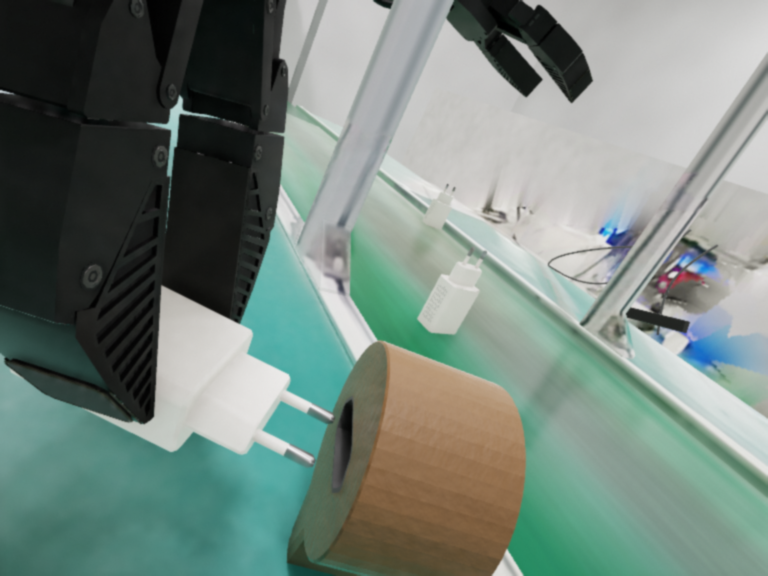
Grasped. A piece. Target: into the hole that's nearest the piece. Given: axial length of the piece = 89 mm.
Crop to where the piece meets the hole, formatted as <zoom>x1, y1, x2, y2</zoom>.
<zoom>50, 170, 440, 560</zoom>
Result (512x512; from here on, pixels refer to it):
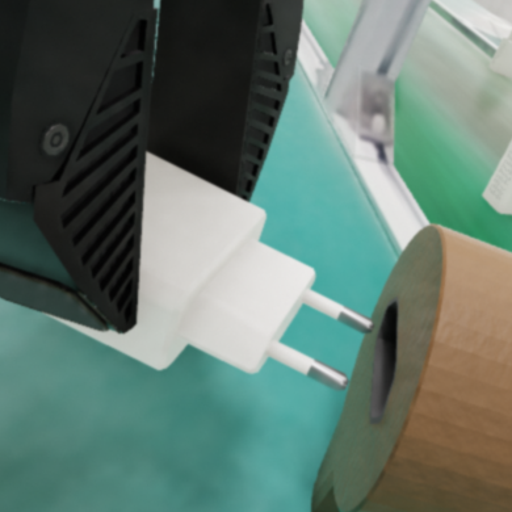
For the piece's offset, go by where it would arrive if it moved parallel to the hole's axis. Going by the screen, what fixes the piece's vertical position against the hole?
Bring it higher
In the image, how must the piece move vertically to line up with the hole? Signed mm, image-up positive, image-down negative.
+1.8 mm
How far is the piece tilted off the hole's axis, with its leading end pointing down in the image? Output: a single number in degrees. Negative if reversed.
8
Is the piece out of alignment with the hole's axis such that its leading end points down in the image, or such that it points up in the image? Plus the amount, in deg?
Down, 8 degrees
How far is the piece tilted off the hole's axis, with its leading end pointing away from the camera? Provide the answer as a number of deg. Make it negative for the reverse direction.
-10
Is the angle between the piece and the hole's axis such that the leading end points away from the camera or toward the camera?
Toward
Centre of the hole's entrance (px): (384, 354)
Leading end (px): (360, 355)
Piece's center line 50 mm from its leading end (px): (170, 261)
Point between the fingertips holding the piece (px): (136, 262)
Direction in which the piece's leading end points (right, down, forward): [0.90, 0.44, 0.00]
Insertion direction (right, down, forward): [0.91, 0.37, 0.20]
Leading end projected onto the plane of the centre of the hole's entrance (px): (380, 361)
